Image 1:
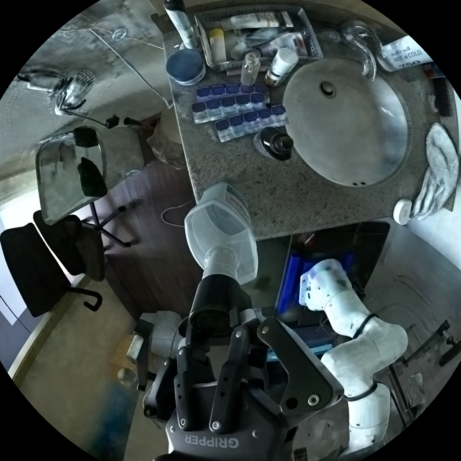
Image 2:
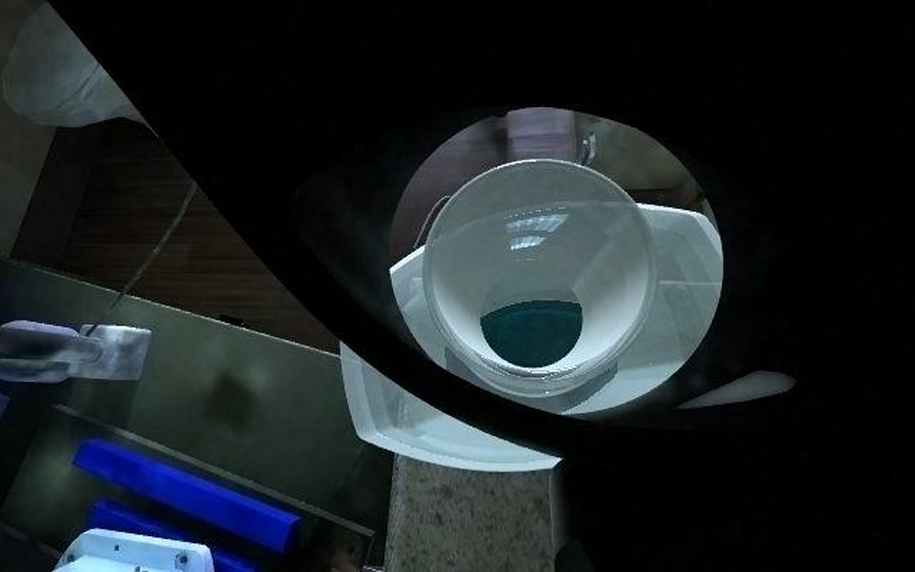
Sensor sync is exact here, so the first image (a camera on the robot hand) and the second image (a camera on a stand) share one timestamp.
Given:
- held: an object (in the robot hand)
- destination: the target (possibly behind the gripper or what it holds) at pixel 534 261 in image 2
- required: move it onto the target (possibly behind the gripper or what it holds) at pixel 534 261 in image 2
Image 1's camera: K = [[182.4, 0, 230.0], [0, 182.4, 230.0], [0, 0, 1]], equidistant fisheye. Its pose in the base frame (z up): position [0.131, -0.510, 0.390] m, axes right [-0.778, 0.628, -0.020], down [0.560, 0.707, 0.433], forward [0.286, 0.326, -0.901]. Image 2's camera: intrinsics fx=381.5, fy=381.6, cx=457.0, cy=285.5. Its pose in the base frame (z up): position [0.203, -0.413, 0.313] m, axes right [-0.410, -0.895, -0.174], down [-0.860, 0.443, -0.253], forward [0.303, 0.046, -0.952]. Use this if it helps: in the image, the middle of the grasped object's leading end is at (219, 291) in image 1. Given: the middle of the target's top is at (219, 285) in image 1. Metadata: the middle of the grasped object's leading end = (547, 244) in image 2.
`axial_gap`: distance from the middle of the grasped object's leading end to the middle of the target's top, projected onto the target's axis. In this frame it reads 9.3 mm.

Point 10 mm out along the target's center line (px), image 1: (218, 293)
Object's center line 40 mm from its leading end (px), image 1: (214, 324)
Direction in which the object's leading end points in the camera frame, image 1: [0.04, -0.37, 0.93]
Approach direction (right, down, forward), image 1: [0.02, -0.43, 0.90]
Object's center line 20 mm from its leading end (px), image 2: (581, 142)
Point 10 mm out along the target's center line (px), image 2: (535, 235)
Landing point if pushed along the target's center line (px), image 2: (543, 267)
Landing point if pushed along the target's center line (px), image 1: (220, 284)
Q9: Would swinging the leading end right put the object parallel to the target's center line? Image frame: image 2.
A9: Yes
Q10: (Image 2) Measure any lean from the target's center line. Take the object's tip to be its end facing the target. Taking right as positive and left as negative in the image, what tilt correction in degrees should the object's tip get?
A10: 4°
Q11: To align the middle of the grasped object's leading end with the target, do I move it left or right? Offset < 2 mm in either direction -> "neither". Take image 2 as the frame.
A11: neither
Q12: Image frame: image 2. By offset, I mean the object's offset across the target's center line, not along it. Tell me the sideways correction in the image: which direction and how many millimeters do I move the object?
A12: Left, 1.5 mm
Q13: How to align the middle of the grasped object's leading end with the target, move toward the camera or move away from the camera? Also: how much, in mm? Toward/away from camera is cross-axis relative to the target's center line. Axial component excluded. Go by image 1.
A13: Away, 1.6 mm
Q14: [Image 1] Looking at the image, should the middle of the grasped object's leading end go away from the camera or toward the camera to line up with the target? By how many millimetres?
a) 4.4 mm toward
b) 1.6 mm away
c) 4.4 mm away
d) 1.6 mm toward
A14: b
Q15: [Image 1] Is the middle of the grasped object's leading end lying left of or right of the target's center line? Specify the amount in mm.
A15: Right, 0.5 mm
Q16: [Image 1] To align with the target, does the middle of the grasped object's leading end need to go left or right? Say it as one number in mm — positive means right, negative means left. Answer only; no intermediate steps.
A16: -0.5
